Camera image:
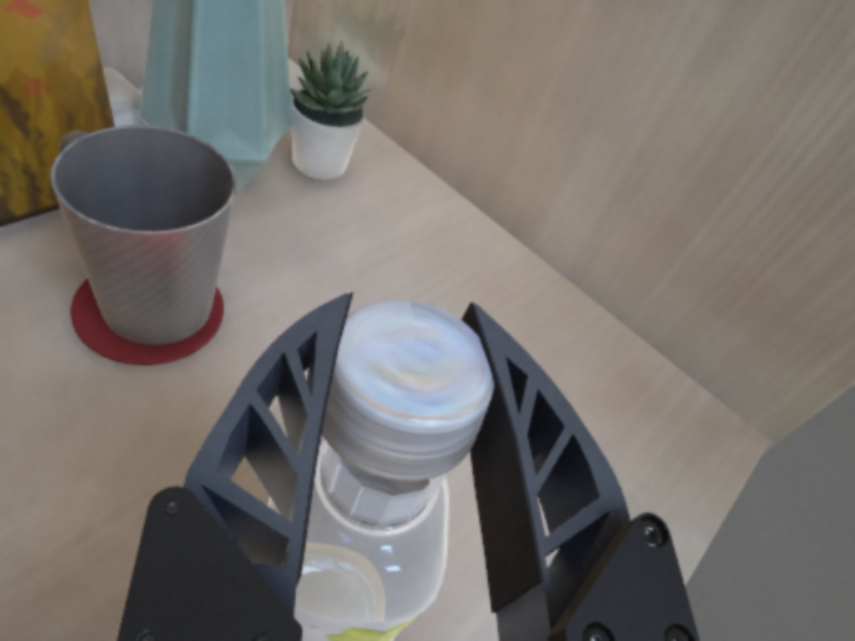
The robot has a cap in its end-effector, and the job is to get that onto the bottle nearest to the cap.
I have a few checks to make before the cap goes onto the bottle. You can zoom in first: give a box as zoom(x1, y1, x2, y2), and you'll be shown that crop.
zoom(140, 270, 470, 600)
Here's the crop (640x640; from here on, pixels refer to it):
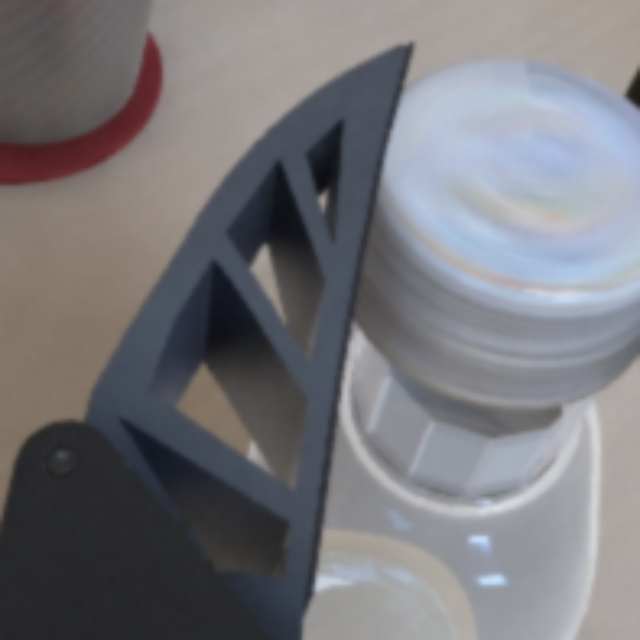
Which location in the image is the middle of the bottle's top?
(490, 333)
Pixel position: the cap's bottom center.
(498, 272)
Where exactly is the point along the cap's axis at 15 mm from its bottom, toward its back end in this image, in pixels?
(525, 194)
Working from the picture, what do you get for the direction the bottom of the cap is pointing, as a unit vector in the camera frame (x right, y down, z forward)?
[-0.25, 0.71, 0.65]
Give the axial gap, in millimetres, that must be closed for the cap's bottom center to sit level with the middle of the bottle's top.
24.4 mm
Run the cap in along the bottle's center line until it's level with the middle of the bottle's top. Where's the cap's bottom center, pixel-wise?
(459, 364)
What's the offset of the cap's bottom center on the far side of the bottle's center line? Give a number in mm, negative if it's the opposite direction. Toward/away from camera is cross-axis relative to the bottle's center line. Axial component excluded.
-6.7
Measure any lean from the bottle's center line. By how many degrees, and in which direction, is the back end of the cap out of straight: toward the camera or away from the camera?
5.4°, away from the camera
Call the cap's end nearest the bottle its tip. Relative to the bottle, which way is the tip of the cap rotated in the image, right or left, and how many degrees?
Right, 2.3 degrees
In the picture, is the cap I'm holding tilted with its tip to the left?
No
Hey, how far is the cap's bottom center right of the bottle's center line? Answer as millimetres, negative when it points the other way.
-2.3
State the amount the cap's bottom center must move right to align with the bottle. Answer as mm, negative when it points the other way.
2.3
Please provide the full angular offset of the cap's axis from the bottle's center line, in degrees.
5.9
